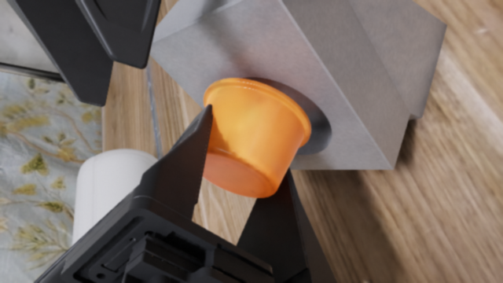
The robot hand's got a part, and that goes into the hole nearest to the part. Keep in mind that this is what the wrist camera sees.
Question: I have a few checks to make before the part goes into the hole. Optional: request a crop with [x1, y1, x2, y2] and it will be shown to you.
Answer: [150, 0, 370, 220]
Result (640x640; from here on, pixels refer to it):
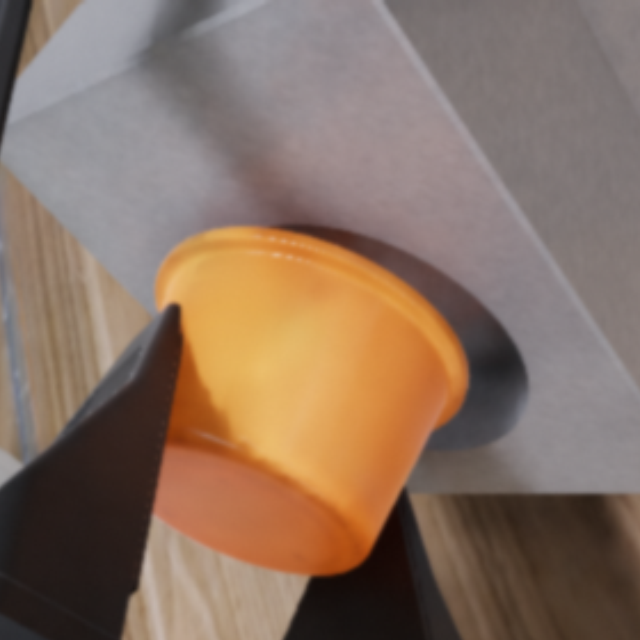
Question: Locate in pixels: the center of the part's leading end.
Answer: [309, 339]
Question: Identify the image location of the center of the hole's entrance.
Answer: [364, 348]
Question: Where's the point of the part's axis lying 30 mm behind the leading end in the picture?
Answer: [252, 471]
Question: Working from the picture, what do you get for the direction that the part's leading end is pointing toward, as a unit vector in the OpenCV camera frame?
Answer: [0.34, -0.82, 0.46]
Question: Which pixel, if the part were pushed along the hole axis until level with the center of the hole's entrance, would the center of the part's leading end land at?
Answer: [318, 322]
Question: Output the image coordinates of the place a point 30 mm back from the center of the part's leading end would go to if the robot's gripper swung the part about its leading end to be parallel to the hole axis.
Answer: [240, 465]
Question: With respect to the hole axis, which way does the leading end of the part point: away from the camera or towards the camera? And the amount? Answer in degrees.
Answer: 0°
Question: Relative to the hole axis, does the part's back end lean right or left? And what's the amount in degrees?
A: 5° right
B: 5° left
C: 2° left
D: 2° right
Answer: A
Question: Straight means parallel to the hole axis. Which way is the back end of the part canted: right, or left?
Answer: It's canted right.
